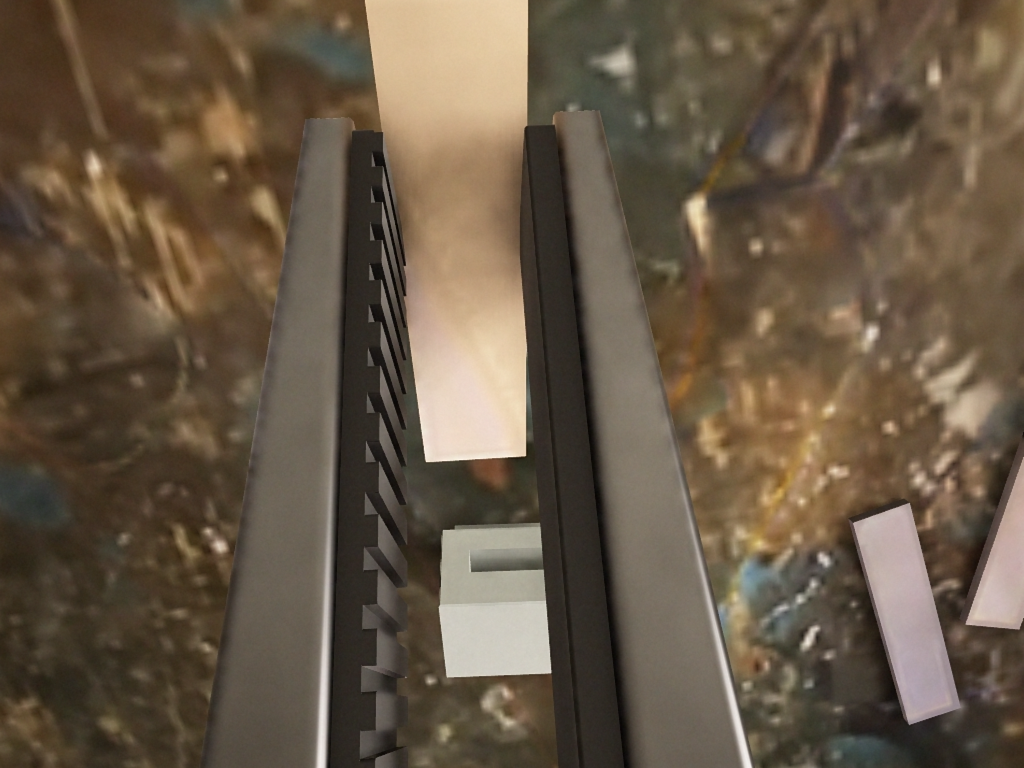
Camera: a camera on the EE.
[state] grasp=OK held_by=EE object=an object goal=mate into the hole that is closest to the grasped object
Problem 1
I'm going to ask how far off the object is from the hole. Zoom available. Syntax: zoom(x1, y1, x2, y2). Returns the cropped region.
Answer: zoom(180, 110, 770, 700)
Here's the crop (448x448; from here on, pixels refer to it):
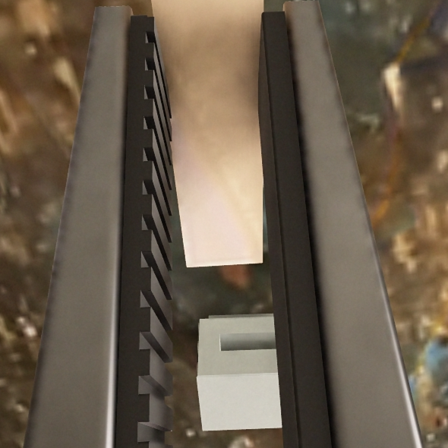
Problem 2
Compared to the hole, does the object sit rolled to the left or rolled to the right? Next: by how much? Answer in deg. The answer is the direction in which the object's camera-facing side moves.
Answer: 3 deg right
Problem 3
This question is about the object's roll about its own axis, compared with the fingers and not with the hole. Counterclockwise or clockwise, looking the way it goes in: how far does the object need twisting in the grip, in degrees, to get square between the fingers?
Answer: clockwise, 2 degrees
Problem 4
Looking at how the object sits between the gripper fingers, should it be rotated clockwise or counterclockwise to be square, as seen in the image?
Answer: Clockwise
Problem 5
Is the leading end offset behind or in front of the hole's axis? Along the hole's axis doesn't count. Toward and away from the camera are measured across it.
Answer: In front
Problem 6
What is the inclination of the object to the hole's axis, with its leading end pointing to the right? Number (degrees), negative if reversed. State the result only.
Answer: 0
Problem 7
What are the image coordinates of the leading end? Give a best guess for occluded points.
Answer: (224, 260)
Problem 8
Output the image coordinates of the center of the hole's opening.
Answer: (256, 341)
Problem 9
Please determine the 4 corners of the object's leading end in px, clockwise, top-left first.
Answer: (186, 258), (260, 253), (262, 262), (186, 268)
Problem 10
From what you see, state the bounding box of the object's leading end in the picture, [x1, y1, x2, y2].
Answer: [186, 253, 262, 268]
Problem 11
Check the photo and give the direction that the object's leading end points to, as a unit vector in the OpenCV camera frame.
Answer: [0.01, 0.76, 0.65]
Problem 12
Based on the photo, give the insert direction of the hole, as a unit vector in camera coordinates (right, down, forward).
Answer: [0.00, 0.76, 0.65]
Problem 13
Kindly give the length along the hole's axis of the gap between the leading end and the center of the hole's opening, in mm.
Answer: 31
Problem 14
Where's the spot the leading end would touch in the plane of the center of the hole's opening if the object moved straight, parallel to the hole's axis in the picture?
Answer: (228, 353)
